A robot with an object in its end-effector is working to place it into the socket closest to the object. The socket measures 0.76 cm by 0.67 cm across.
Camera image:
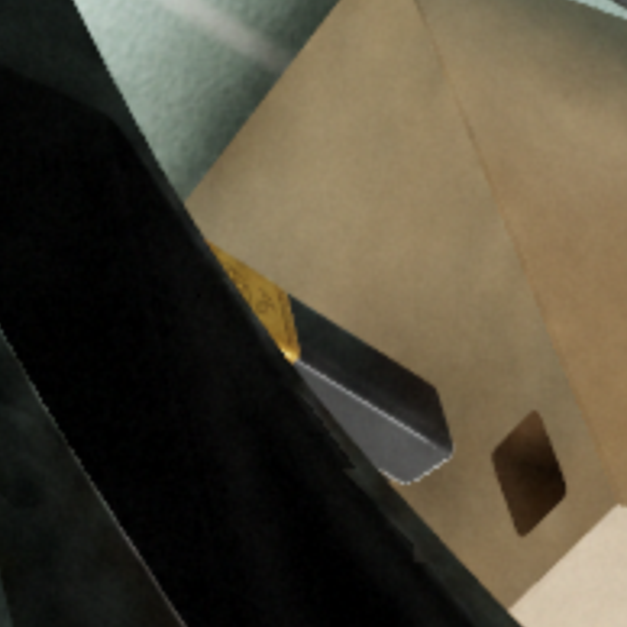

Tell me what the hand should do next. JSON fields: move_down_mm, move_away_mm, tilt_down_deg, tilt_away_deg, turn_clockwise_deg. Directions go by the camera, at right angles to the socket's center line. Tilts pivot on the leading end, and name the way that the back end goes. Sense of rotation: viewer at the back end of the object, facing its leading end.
{"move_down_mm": 0.6, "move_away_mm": -0.5, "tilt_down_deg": 12, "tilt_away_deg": 10, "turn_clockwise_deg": 0}
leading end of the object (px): [424, 438]
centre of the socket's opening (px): [528, 472]
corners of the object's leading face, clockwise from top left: [388, 420], [440, 385], [461, 456], [407, 492]
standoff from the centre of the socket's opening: 9.9 mm
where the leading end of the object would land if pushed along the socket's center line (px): [525, 464]
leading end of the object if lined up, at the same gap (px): [426, 447]
